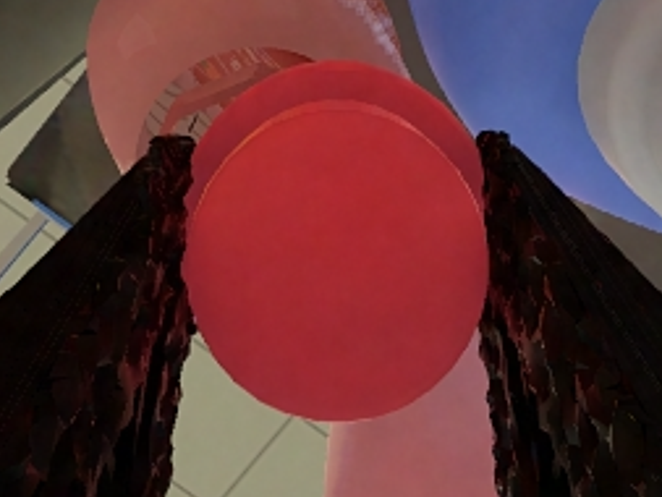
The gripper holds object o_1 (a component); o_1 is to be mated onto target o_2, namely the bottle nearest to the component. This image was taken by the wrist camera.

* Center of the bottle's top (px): (254, 193)
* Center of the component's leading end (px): (336, 208)
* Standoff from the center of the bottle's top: 4.8 mm
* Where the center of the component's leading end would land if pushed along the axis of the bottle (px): (335, 192)

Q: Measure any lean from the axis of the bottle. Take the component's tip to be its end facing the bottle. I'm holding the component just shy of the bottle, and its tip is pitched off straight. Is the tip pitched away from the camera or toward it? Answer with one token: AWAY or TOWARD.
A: AWAY

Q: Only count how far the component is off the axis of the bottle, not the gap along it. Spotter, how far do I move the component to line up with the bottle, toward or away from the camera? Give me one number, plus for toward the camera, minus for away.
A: -1.0 mm

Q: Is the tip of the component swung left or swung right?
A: It's swung right.

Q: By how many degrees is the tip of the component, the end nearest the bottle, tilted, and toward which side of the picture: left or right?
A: 1.7° to the right
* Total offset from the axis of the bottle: 10.5 mm
